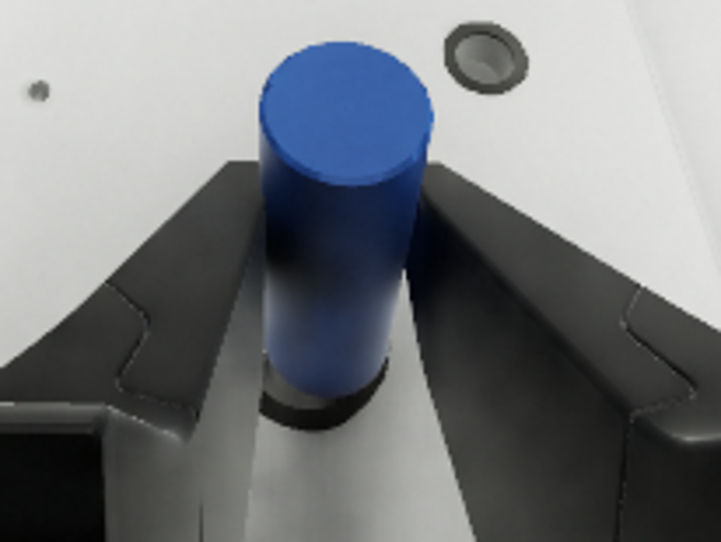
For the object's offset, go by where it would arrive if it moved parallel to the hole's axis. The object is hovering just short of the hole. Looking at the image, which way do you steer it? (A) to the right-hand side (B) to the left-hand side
B
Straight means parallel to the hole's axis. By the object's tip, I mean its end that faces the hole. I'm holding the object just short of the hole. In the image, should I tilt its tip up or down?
Up
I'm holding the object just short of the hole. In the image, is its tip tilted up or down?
Down
